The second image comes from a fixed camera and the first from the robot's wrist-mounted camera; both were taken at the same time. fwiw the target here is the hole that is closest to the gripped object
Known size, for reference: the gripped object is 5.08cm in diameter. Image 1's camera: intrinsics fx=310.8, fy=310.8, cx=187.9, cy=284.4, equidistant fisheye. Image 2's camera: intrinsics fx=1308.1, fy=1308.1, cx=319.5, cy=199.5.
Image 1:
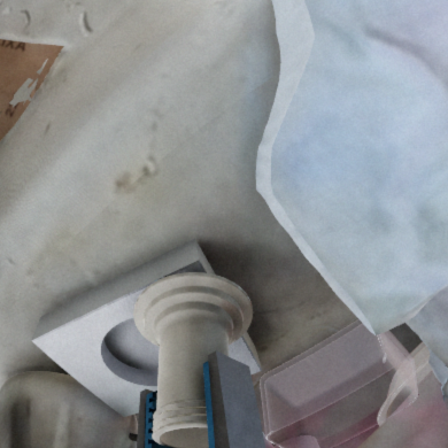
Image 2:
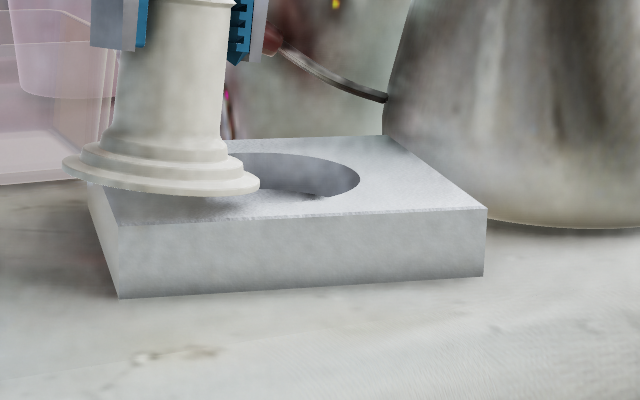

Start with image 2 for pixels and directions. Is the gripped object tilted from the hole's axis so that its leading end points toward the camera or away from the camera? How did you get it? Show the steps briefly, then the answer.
If it were straight, the gripped object would be seen about 75° from end-on
It's seen about 81° from end-on
Its tail end leans 81 - 75 = 6° away from the camera, so its leading end points toward the camera
=> Toward

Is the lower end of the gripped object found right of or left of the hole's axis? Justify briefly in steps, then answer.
Leading end at (161, 177), hole at (261, 175)
Gap along the axis ≈ 5.8 mm
Pushed straight in, it lands at (161, 198)
Its miss has a component of 100.3 px left
Scale that way ≈ 3.74 px/mm
Offset = 100.3 / 3.74 = 26.8 mm
=> Left

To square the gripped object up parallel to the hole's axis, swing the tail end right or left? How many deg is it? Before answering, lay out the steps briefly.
Leading end at (161, 177)
30 mm back along its center line: (173, 60)
If it were straight, that would be at (160, 61)
The difference has a component of 12.0 px right
At about 3.99 px/mm, that's 12.0 / 3.99 = 3.0 mm
Its tail end leans asin(3.0 / 30) = 6° that way, so its leading end points left
=> Left, 6°

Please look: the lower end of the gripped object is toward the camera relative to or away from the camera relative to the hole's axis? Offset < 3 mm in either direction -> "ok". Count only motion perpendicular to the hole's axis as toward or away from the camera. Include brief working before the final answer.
Image 2: leading end at (161, 177), hole at (261, 175)
Image 1: leading end at (193, 316), hole at (154, 355)
Let g be the gap along the axis, d the offset away from image 2's camera, and s the offset to the right in image 2
s ≈ -26.8 mm
In image 2 it looks -0.7 mm out along the axis: 0.97 g + 0.25 d + 0.01 s = -0.7
In image 1 it looks -16.6 mm out along the axis: 0.76 g + 0.61 d + 0.24 s = -16.6
Solving: g = 5.7 mm, d = -23.7 mm
=> Toward

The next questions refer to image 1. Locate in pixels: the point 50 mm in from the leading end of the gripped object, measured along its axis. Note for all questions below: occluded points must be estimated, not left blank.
(195, 428)

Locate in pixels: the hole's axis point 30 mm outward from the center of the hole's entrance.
(154, 405)

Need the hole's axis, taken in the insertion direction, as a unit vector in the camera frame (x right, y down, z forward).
[-0.07, -0.59, 0.80]

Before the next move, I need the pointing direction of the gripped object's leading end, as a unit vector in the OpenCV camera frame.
[-0.01, -0.69, 0.73]

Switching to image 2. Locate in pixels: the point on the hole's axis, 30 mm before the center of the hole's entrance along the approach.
(263, 69)

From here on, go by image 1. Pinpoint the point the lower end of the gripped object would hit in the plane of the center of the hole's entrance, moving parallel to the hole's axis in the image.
(192, 307)

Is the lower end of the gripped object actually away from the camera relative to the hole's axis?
No

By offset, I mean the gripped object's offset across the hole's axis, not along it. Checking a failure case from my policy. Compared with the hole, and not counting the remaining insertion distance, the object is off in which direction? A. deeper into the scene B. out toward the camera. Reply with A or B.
B

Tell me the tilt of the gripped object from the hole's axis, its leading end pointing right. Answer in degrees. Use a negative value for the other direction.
+4

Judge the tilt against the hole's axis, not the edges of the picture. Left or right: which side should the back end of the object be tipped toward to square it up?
Right
